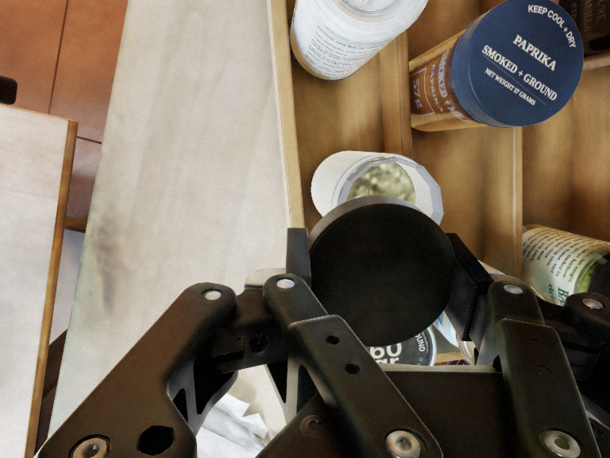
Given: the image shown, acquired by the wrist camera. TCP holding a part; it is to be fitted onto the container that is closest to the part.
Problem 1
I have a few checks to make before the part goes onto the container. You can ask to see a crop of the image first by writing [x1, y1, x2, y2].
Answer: [180, 150, 460, 430]
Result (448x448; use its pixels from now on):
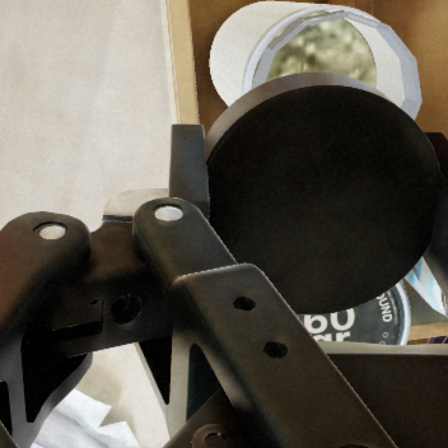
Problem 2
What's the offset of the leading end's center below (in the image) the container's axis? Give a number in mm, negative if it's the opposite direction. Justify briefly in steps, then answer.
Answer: Leading end at (308, 184), container at (339, 97)
Gap along the axis ≈ 33.8 mm
Pushed straight on, it lands at (278, 151)
Its miss has a component of 53.4 px down in the image
Scale that way ≈ 3.74 px/mm
Offset = 53.4 / 3.74 = 14.3 mm
Final answer: +14.3
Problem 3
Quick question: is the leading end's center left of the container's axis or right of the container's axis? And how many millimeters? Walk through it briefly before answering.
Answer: Leading end at (308, 184), container at (339, 97)
Gap along the axis ≈ 33.8 mm
Pushed straight on, it lands at (278, 151)
Its miss has a component of 60.0 px left
Scale that way ≈ 3.73 px/mm
Offset = 60.0 / 3.73 = 16.1 mm
Final answer: 16.1 mm left
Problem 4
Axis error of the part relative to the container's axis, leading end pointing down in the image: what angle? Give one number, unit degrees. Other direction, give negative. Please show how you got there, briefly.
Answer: Leading end at (308, 184)
10 mm back along its center line: (317, 202)
If it were straight, that would be at (319, 197)
The difference has a component of 5.2 px down in the image
At about 4.71 px/mm, that's 5.2 / 4.71 = 1.1 mm
Its tail end leans asin(1.1 / 10) = 6° that way, so its leading end points up in the image
Final answer: -6
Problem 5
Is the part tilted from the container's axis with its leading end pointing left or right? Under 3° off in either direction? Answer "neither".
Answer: neither
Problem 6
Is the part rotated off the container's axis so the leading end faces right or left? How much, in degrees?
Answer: 2° right
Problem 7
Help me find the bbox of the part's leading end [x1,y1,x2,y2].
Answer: [193, 71, 422, 287]
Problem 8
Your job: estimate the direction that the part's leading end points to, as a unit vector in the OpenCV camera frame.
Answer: [-0.05, -0.29, 0.96]
